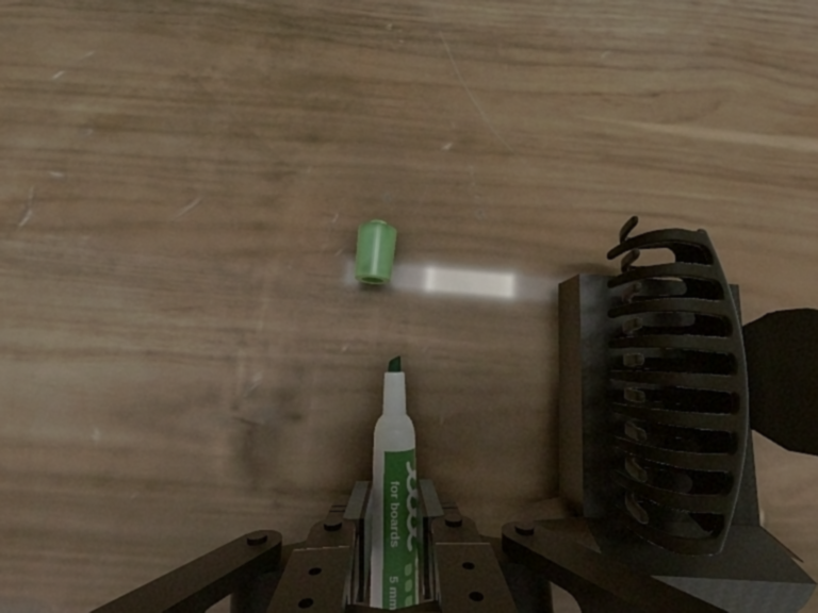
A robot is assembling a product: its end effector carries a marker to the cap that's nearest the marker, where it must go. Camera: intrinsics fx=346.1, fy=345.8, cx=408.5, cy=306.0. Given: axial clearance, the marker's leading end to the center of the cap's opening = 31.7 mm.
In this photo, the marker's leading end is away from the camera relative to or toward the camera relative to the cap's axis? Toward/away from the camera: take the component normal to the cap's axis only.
Toward

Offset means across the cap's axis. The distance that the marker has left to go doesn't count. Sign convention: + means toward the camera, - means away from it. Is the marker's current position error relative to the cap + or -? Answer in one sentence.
The error is +.

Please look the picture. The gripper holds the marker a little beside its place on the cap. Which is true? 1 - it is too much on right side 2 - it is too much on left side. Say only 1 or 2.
1

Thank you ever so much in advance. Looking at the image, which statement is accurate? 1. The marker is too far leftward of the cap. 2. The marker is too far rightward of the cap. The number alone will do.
2

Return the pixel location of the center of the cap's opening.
(372, 279)

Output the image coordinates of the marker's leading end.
(396, 355)

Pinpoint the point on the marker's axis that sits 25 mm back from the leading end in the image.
(396, 419)

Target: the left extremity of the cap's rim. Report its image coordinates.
(361, 278)

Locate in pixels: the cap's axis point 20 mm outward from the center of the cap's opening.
(367, 325)

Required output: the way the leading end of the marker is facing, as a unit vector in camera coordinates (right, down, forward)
[-0.01, -0.99, 0.16]

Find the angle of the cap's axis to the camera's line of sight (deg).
77

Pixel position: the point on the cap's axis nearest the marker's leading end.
(365, 353)

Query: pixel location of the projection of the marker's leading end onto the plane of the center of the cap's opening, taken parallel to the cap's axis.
(403, 280)
